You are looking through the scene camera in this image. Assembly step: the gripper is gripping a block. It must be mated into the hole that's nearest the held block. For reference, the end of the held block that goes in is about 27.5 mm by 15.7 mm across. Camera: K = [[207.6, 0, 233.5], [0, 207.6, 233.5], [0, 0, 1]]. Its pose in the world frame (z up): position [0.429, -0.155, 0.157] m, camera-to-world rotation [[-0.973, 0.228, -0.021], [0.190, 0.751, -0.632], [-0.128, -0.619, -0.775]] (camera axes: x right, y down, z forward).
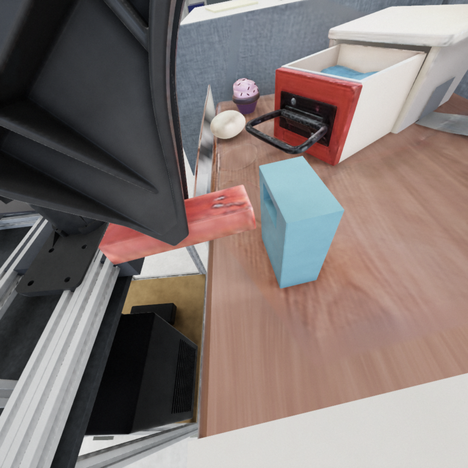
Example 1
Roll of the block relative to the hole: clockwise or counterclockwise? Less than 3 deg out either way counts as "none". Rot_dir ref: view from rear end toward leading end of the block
Counterclockwise
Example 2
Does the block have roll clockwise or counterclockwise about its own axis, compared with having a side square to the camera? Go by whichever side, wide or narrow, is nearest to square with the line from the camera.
Clockwise
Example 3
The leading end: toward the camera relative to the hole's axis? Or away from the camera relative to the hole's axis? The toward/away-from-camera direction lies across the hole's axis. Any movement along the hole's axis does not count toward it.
Toward
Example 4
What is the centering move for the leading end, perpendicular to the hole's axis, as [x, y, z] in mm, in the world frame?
[0.0, -5.4, -9.1]
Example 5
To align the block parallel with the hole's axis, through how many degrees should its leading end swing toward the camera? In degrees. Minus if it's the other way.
-2
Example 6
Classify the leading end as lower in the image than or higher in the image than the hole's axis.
Higher
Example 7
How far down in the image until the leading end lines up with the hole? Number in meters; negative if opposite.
0.0026
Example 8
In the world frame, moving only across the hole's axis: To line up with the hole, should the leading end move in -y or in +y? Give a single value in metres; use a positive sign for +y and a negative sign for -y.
-0.0054
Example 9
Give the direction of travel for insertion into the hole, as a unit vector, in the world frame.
[-1.00, 0.00, 0.00]
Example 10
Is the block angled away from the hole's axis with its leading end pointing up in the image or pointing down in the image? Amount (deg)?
Up, 1 deg
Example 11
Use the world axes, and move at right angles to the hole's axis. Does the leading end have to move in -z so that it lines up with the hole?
Yes
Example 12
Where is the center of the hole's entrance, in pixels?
(269, 205)
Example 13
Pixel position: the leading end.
(250, 205)
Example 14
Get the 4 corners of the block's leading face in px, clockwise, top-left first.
(243, 183), (253, 207), (257, 229), (247, 203)
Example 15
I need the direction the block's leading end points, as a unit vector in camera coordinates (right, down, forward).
[0.97, -0.25, -0.02]
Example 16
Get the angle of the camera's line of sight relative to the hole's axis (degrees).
78 deg
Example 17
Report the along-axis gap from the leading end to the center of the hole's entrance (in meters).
0.0137 m
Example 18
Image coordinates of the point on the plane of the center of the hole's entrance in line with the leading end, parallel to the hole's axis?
(272, 200)
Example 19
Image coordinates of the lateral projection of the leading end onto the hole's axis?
(249, 210)
